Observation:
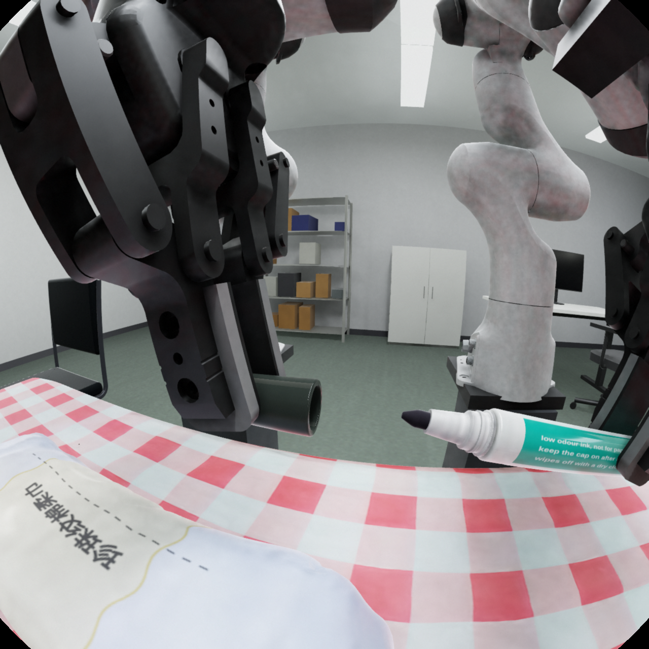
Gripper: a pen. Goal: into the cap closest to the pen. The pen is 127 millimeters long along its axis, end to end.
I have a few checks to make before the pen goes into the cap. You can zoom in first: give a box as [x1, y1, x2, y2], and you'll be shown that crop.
[230, 260, 500, 530]
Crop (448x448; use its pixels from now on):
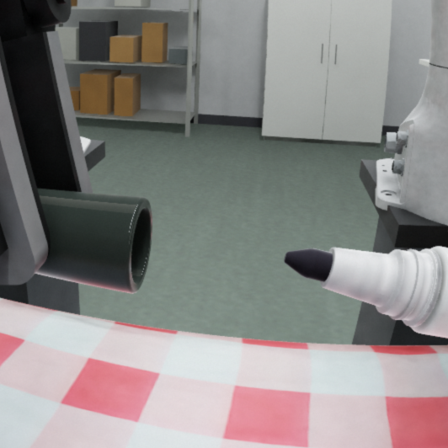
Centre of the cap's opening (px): (141, 245)
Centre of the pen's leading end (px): (285, 256)
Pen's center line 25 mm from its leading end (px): (417, 287)
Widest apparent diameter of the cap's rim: 75 px
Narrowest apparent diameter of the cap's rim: 16 px
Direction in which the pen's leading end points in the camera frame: [-0.96, -0.26, 0.14]
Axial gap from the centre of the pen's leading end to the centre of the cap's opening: 24 mm
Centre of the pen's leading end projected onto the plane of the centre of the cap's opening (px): (144, 242)
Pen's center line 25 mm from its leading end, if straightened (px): (427, 263)
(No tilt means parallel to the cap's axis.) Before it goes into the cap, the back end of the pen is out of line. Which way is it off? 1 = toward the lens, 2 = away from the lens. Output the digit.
2
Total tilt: 12°
